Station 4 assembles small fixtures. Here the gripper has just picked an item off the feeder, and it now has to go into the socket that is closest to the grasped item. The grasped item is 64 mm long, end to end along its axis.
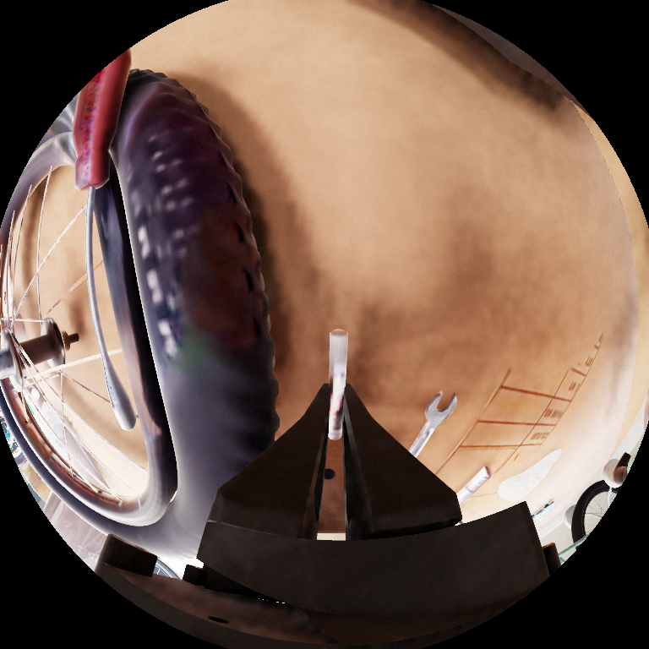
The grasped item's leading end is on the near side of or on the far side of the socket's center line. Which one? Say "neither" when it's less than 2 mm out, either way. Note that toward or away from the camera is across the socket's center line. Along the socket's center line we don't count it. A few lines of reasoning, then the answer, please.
Leading end at [334, 436], socket at [328, 473]
Gap along the axis ≈ 25.4 mm
Pushed straight in, it lands at [332, 463]
Its miss has a component of 11.1 px to the far side
Scale that way ≈ 1.27 px/mm
Offset = 11.1 / 1.27 = 8.7 mm
=> Far side
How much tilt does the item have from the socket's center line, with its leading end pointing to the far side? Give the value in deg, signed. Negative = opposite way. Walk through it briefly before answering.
Leading end at [334, 436]
50 mm back along its center line: [337, 361]
If it were straight, that would be at [340, 355]
The difference has a component of 5.4 px to the near side
At about 1.06 px/mm, that's 5.4 / 1.06 = 5.1 mm
Its rear end leans asin(5.1 / 50) = 6° that way, so its leading end points to the far side
=> 6
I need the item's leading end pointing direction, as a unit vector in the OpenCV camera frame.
[0.00, 0.91, 0.42]
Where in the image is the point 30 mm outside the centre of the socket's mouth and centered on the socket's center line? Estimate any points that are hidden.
[330, 441]
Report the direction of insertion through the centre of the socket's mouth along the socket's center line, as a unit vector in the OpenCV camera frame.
[-0.03, 0.95, 0.32]
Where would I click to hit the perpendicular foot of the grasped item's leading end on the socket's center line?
[329, 447]
